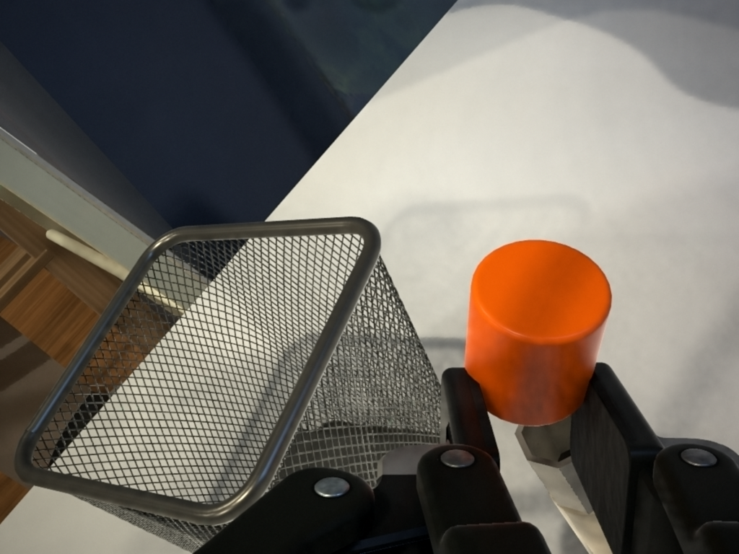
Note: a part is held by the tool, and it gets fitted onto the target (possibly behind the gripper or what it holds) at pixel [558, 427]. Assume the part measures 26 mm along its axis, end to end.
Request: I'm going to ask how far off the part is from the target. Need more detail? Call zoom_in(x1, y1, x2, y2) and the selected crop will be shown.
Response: zoom_in(440, 210, 710, 480)
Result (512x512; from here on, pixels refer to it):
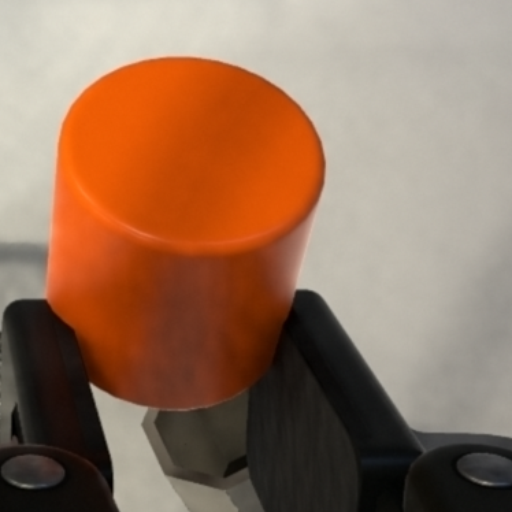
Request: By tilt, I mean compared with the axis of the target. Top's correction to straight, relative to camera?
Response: 10° away from the camera.
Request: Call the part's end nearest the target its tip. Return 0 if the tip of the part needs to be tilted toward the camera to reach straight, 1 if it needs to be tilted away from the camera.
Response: 0
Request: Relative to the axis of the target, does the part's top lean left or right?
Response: Right
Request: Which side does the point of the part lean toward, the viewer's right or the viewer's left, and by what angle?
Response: The viewer's left, 23°
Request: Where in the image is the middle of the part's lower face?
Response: (162, 314)
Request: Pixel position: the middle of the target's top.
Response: (224, 412)
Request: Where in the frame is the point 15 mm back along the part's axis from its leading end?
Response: (178, 223)
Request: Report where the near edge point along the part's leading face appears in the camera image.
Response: (212, 410)
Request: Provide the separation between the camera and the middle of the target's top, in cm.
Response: 18.7 cm
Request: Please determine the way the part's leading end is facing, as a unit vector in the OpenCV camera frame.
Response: [0.03, 0.67, 0.74]
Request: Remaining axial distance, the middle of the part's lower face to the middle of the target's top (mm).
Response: 20 mm
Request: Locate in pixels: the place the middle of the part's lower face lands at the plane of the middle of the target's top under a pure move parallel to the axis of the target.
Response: (223, 413)
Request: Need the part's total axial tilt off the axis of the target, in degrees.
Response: 25
